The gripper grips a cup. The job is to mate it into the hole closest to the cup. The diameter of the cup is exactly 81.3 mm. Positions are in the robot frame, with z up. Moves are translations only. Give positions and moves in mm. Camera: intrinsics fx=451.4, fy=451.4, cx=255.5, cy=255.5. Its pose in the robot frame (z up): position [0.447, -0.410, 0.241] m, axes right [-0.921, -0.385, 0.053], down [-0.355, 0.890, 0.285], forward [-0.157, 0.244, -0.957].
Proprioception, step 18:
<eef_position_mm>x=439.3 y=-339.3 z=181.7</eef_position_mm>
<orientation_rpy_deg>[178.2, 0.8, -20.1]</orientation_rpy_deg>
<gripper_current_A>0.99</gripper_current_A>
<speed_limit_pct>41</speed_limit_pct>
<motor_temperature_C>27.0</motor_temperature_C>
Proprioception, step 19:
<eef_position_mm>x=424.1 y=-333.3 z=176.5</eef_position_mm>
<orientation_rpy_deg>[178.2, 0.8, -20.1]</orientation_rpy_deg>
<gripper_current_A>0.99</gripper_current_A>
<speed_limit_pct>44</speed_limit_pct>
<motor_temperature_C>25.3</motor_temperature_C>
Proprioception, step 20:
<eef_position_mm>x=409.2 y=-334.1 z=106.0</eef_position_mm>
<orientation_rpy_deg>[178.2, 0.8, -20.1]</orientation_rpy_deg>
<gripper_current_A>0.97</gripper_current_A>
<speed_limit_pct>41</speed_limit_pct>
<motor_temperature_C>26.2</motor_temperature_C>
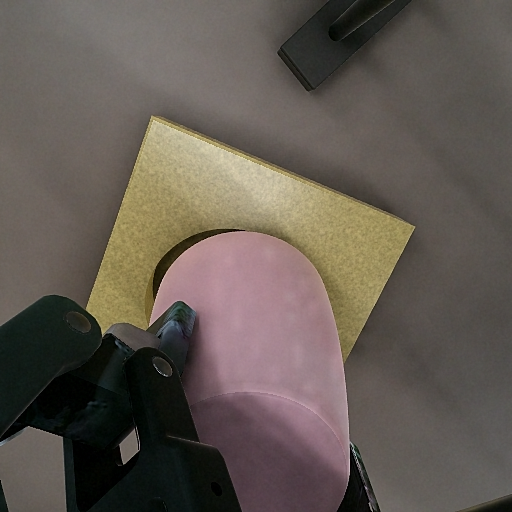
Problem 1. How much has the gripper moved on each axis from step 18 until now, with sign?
x=-30.1 y=5.2 z=-75.7

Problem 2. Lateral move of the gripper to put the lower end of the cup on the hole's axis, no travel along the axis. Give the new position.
x=414.4 y=-327.5 z=106.0

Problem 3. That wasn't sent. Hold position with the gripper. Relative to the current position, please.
x=0.0 y=0.0 z=0.0
